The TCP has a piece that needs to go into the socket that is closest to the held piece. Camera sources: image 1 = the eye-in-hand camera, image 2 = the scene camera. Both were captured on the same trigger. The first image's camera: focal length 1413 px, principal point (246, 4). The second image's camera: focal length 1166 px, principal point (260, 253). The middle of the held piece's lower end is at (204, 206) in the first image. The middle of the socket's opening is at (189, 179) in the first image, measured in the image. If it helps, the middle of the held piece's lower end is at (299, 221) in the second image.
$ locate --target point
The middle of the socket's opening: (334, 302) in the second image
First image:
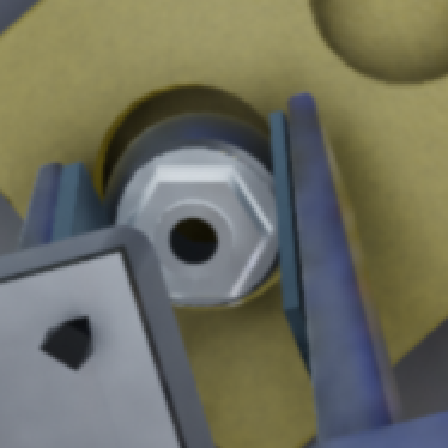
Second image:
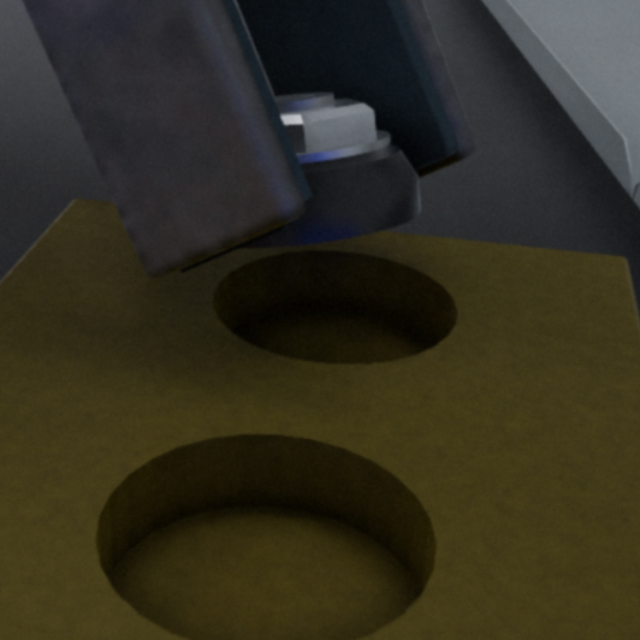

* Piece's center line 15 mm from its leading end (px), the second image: (286, 98)
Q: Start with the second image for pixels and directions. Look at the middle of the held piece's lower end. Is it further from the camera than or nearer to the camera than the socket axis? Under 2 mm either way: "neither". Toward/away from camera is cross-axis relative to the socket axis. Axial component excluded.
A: neither
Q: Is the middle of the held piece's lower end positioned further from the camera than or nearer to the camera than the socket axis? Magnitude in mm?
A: Further, 0.6 mm
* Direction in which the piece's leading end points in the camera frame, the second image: [0.11, 0.97, 0.20]
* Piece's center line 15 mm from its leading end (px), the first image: (193, 240)
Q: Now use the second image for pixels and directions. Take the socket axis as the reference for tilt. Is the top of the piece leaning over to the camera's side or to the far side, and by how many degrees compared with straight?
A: To the far side, 13.0 degrees.
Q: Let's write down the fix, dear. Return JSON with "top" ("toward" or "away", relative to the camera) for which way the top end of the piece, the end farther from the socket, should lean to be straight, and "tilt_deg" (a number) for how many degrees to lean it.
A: {"top": "toward", "tilt_deg": 13.0}
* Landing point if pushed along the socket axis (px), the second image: (295, 297)
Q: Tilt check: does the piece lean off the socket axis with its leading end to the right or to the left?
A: Right
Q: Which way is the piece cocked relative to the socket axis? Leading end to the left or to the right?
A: Right
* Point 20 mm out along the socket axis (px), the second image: (344, 152)
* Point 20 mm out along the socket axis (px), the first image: (176, 184)
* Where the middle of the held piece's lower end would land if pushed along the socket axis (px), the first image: (210, 203)
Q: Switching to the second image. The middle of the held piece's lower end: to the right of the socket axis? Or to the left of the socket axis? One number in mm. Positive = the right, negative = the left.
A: -5.0
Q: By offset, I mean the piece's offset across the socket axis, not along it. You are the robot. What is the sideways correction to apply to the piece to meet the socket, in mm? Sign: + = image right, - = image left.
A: +5.0 mm
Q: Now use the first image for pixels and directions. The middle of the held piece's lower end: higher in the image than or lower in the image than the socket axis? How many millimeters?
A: Lower, 3.7 mm
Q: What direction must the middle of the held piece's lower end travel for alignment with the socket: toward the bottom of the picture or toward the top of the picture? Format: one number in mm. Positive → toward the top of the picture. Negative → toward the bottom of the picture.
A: 3.7
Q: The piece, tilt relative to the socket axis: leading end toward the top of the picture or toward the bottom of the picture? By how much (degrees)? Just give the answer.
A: Up, 15.7°
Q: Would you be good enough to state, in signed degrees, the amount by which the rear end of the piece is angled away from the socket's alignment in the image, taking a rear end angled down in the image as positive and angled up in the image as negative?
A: +15.7°
